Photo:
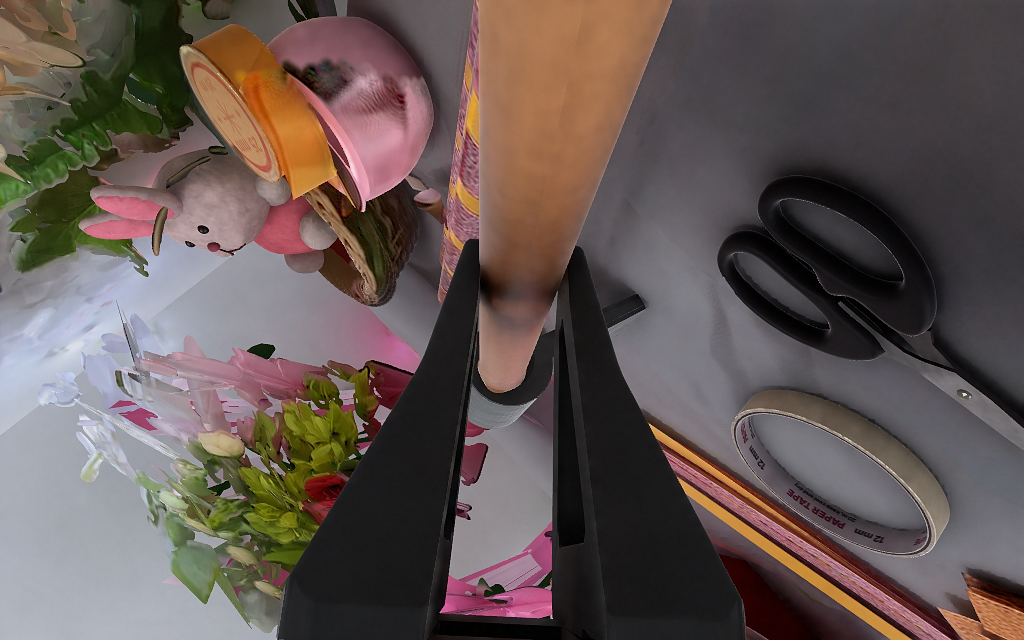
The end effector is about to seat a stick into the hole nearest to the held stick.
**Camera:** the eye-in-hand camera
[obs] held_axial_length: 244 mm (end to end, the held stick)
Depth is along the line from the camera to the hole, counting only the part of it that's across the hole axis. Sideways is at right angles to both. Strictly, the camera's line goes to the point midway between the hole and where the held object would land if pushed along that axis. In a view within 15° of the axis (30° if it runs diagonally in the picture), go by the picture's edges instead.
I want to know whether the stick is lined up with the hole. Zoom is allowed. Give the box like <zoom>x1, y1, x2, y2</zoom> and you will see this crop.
<zoom>460, 300, 590, 430</zoom>
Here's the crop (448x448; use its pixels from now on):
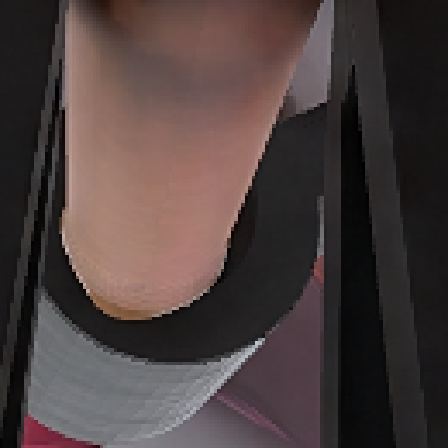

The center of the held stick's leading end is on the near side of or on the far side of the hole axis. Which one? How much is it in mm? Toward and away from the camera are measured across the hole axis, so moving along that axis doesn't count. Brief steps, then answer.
Leading end at [145, 236], hole at [171, 213]
Gap along the axis ≈ 4.2 mm
Pushed straight in, it lands at [140, 245]
Its miss has a component of 43.6 px to the near side
Scale that way ≈ 8.37 px/mm
Offset = 43.6 / 8.37 = 5.2 mm
=> Near side, 5.2 mm

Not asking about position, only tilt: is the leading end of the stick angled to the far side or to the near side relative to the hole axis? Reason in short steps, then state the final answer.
If it were straight, the stick would be seen about 16° from end-on
It's seen about 10° from end-on
Its tail end leans 16 - 10 = 6° to the near side, so its leading end points to the far side
=> Far side

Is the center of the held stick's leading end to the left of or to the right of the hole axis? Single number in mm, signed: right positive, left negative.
-1.2

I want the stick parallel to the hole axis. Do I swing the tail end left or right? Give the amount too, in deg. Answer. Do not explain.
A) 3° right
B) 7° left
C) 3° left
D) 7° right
A

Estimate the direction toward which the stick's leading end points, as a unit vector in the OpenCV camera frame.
[-0.05, 0.24, 0.97]

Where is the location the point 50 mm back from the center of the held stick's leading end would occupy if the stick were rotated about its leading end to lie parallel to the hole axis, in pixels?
[222, 105]

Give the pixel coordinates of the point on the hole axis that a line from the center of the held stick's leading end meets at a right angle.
[177, 204]
